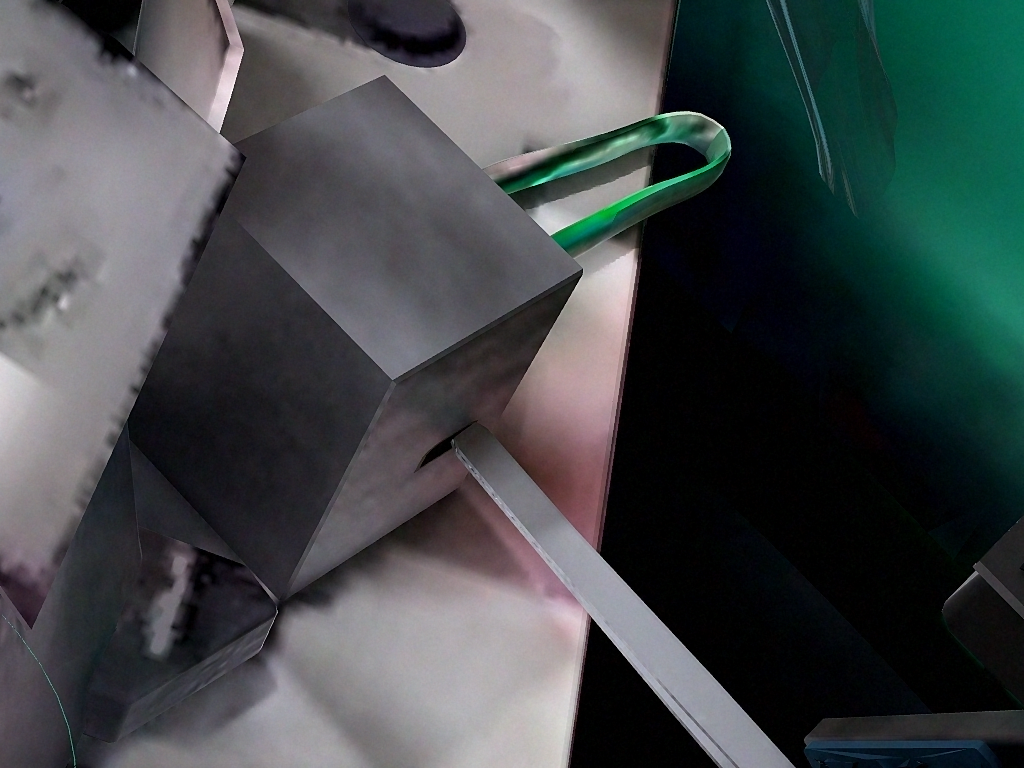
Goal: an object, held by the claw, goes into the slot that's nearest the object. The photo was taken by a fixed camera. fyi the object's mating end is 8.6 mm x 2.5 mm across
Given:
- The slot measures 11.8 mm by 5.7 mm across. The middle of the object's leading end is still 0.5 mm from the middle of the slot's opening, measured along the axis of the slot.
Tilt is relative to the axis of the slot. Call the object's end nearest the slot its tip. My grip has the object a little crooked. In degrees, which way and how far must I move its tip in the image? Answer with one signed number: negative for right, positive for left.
3°
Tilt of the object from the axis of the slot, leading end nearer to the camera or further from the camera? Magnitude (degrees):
9° nearer
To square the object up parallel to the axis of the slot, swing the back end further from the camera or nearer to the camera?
nearer
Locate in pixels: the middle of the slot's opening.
[446, 444]
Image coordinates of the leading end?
[463, 431]
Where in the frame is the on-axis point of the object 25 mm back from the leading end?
[559, 539]
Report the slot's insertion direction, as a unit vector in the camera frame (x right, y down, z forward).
[-0.68, -0.69, 0.25]
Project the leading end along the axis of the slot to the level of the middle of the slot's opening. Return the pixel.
[461, 429]
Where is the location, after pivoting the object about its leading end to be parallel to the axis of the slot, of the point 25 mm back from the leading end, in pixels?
[562, 532]
